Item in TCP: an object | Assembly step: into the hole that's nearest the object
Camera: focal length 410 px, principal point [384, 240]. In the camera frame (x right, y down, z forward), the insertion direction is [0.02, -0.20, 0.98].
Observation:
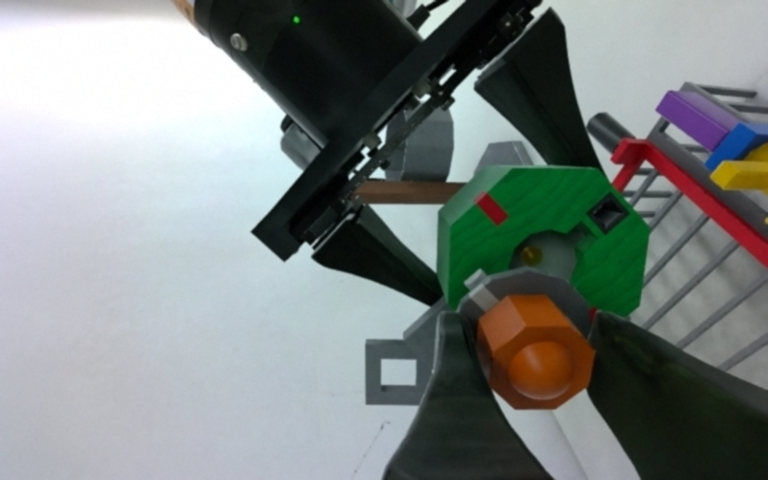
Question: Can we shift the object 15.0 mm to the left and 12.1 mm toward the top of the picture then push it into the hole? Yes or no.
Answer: No. That move goes the wrong way. Tilt the object's rear end 9 degrees toward the top of the picture, pivoting on its leading end. Shift the object 15.0 mm to the right and 12.1 mm toward the top of the picture. Then guide it straight in.
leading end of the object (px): [506, 307]
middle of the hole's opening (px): [546, 266]
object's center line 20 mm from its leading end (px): [526, 342]
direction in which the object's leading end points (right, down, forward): [0.00, -0.34, 0.94]
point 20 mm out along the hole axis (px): [572, 284]
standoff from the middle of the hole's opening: 7.0 mm
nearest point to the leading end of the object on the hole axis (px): [555, 272]
